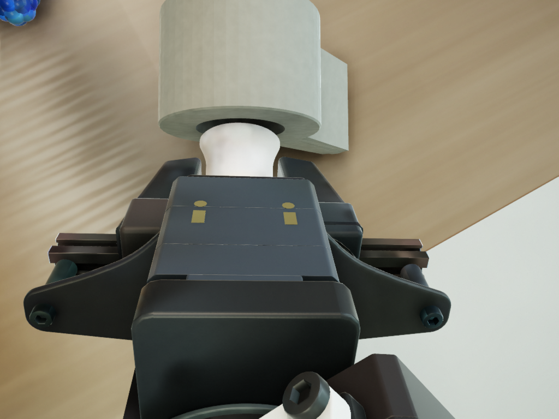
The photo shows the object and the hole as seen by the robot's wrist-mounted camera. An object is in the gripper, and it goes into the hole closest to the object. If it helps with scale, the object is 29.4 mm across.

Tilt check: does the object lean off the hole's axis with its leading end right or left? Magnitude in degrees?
right, 1°
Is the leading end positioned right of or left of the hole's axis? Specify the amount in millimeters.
0 mm
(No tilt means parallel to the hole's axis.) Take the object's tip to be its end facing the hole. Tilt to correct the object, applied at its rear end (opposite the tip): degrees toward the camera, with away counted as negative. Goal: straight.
-18°
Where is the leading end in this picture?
(240, 143)
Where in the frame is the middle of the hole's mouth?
(240, 129)
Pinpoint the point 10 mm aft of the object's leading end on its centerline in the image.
(239, 167)
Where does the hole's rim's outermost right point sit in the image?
(284, 129)
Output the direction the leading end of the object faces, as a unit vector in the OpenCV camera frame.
[-0.02, -0.93, 0.37]
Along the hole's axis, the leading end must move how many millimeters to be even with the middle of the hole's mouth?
5 mm
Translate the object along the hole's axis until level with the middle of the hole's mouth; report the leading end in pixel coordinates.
(240, 130)
